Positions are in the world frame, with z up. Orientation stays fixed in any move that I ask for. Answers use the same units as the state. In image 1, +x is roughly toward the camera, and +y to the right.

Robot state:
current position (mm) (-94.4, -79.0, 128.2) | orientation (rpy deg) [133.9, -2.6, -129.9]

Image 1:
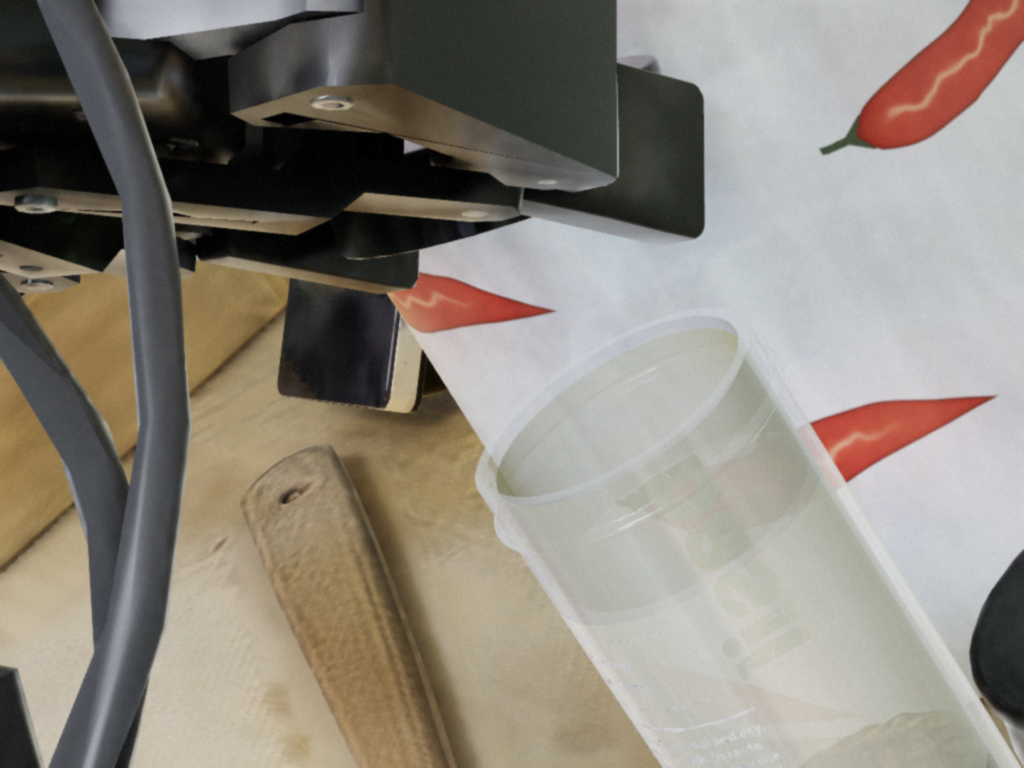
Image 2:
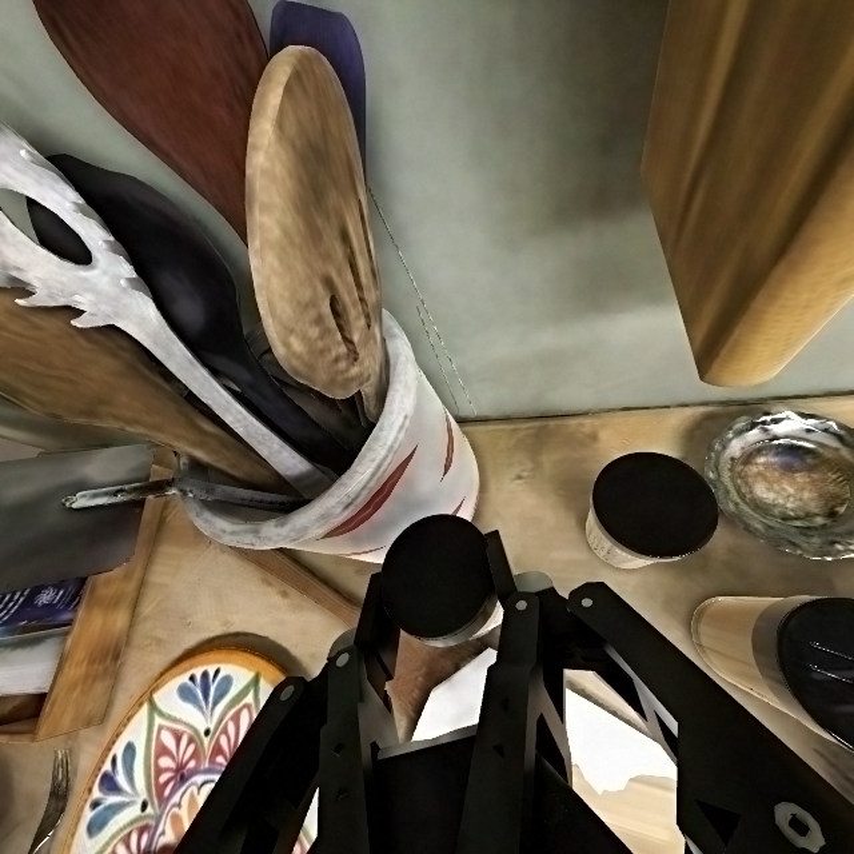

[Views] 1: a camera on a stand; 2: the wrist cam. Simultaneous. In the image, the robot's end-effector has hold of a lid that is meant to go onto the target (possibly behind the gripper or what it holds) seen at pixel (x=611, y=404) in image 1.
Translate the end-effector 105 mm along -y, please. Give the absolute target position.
(-94.4, -184.0, 128.2)
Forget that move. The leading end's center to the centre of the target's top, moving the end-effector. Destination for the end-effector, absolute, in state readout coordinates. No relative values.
(-95.4, -83.2, 93.2)
